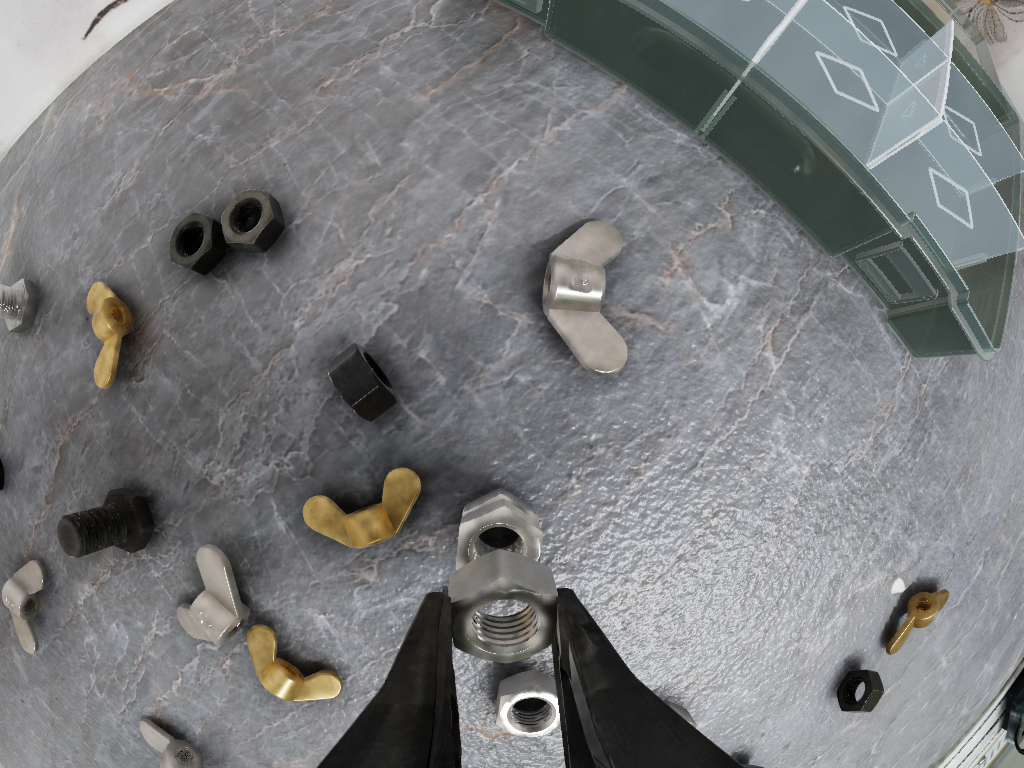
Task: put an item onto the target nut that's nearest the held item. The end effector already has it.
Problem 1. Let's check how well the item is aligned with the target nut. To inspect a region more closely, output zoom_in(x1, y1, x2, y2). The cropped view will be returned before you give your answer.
zoom_in(410, 460, 600, 650)
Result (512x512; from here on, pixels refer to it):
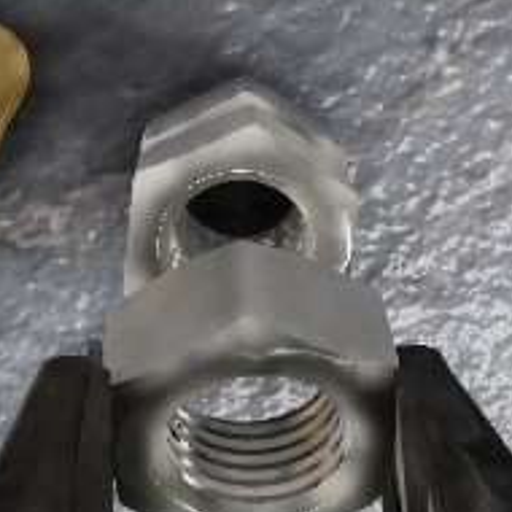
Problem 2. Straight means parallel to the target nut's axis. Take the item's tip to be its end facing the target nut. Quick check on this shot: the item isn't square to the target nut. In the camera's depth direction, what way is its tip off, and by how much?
Toward the camera, 17°
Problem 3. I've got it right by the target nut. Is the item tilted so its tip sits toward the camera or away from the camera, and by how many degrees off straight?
Tip toward the camera, 17°
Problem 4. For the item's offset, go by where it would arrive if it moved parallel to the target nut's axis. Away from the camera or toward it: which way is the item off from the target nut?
away
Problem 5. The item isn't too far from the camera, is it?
Yes, it is.
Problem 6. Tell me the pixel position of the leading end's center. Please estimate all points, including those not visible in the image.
[247, 353]
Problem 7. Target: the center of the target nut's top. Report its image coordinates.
[239, 249]
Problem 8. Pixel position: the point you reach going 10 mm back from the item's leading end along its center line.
[254, 428]
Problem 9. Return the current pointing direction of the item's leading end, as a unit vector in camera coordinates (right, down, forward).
[-0.07, -0.24, 0.97]
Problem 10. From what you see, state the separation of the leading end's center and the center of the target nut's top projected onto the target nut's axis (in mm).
21 mm
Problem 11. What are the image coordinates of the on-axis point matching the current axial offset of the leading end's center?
[243, 321]
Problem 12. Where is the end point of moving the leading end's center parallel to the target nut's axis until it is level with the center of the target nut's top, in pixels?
[242, 277]
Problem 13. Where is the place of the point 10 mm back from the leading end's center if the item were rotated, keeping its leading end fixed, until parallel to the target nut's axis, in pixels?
[251, 400]
